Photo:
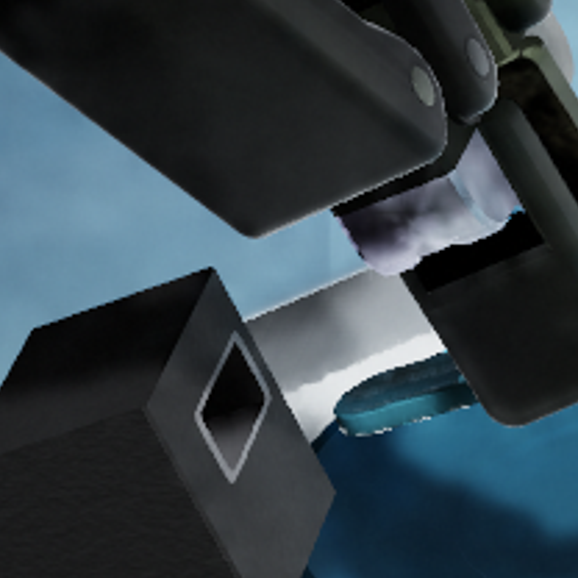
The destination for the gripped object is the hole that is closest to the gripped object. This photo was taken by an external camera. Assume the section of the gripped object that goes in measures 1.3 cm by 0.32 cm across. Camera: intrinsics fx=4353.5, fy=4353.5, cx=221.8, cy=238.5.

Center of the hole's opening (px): (233, 406)
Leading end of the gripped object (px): (338, 413)
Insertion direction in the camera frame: [-0.86, 0.30, 0.40]
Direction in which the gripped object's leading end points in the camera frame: [-0.87, 0.27, 0.40]
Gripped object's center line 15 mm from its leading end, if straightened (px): (444, 378)
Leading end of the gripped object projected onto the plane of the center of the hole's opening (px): (286, 430)
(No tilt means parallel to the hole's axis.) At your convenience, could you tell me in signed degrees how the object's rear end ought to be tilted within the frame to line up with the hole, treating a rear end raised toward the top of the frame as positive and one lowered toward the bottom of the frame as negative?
+2°
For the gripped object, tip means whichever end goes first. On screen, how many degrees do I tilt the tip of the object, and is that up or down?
2°, down
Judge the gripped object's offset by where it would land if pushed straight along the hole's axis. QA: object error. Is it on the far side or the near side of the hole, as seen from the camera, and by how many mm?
Far side, 13 mm
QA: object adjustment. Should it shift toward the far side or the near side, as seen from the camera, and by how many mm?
Near side, 13 mm
